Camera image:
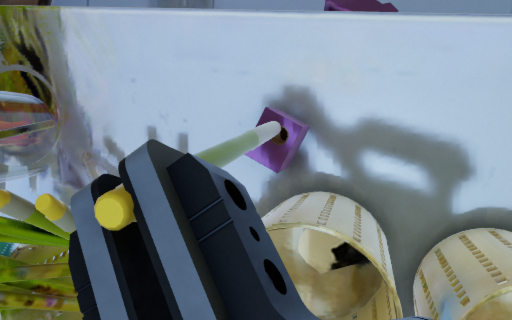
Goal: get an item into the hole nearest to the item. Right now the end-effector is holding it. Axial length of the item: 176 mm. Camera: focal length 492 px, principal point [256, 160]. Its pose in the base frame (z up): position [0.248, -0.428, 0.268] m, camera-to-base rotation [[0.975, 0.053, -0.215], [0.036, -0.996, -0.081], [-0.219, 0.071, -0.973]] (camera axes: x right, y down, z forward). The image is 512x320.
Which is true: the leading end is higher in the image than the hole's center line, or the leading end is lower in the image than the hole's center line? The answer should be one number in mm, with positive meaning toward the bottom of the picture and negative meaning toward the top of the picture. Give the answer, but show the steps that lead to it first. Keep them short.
Leading end at [274, 127], hole at [279, 135]
Gap along the axis ≈ 8.3 mm
Pushed straight in, it lands at [277, 127]
Its miss has a component of 7.3 px toward the top of the picture
Scale that way ≈ 1.9 px/mm
Offset = 7.3 / 1.9 = 3.8 mm
Answer: -3.8
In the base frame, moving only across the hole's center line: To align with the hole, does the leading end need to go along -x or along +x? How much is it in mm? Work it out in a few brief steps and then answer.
Move right ≈ 1.1 mm, along [1.00, 0.04, 0.00]
Move toward the bottom of the picture ≈ 3.9 mm, along [0.04, -1.00, 0.00]
x: 1.1 × 1.0 + 3.9 × 0.04 = 1.3 mm
Answer: +x, 1.3 mm
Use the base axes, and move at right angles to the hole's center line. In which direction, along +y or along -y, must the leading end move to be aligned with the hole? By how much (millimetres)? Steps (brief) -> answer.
Move right ≈ 1.1 mm, along [1.00, 0.04, 0.00]
Move toward the bottom of the picture ≈ 3.9 mm, along [0.04, -1.00, 0.00]
y: 1.1 × 0.04 + 3.9 × -1.0 = -3.9 mm
Answer: -y, 3.9 mm
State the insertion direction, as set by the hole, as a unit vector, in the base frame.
[0.00, 0.00, -1.00]
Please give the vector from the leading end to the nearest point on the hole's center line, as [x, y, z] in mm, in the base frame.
[1.3, -3.8, 0.0]
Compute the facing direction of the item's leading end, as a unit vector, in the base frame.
[-0.03, 0.07, -1.00]
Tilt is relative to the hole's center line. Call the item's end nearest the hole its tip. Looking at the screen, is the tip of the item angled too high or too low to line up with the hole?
Too high
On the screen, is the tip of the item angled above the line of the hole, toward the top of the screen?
Yes
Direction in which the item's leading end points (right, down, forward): [0.19, -0.14, 0.97]
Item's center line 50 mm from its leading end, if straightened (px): [252, 128]
